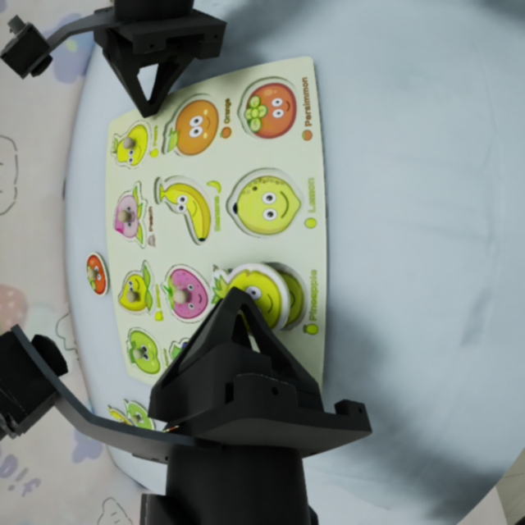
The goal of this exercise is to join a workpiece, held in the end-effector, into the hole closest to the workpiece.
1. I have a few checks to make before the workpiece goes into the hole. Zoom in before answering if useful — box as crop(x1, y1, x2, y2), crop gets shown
crop(150, 220, 350, 420)
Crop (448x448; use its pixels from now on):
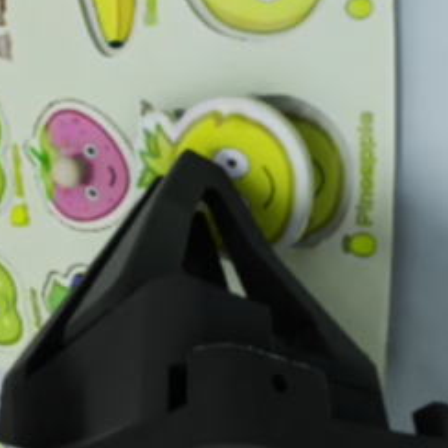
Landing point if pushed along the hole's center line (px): [233, 169]
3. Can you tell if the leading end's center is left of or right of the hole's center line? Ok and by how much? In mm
Left, 7 mm
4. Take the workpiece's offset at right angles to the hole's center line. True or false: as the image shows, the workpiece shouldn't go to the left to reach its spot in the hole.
True
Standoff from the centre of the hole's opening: 13 mm
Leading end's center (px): [217, 179]
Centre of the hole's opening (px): [254, 175]
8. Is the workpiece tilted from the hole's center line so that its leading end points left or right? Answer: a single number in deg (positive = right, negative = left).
8
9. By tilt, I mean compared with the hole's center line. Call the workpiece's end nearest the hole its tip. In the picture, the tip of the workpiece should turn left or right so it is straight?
left
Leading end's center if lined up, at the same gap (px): [239, 186]
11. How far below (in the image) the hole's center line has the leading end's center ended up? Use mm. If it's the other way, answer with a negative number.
-2
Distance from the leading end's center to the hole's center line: 7 mm
